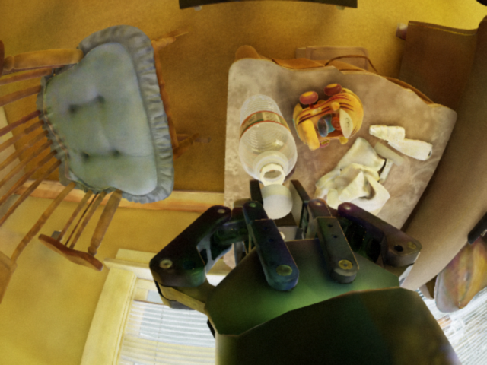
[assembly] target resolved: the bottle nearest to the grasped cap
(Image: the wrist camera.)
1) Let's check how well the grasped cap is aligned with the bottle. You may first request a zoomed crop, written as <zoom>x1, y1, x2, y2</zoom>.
<zoom>200, 140, 300, 240</zoom>
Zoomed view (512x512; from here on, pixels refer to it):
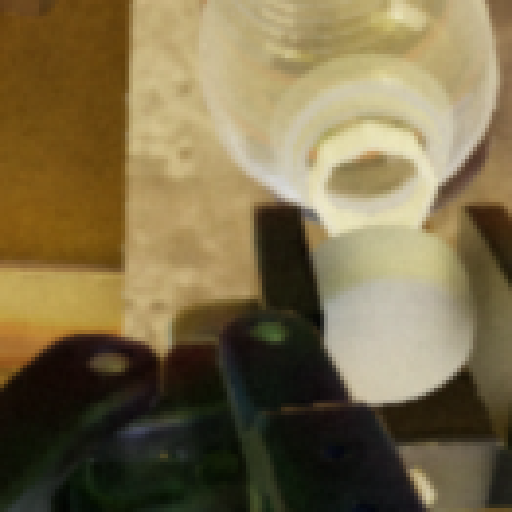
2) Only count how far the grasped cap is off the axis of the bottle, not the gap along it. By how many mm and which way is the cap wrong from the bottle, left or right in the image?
2.5 mm left
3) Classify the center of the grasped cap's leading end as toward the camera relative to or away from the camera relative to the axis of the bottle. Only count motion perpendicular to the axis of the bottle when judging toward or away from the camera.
Toward
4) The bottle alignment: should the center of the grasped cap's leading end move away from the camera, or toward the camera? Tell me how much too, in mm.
5.6 mm away
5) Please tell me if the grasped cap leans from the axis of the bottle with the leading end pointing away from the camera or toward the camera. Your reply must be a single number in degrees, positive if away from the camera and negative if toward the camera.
1.5
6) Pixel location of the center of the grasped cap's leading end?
(377, 296)
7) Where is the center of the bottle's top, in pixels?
(374, 196)
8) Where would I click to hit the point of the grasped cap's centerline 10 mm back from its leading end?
(386, 339)
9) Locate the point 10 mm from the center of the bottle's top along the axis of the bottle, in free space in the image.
(381, 230)
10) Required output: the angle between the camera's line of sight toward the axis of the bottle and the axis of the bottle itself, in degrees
36.7
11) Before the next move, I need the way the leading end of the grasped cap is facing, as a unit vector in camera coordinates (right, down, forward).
[-0.02, -0.58, 0.82]
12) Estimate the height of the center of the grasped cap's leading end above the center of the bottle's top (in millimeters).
33.1
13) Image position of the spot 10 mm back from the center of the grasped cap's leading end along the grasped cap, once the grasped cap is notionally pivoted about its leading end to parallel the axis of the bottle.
(384, 341)
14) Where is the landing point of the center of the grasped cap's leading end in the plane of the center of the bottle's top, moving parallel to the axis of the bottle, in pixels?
(356, 174)
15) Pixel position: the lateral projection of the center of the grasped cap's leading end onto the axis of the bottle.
(398, 320)
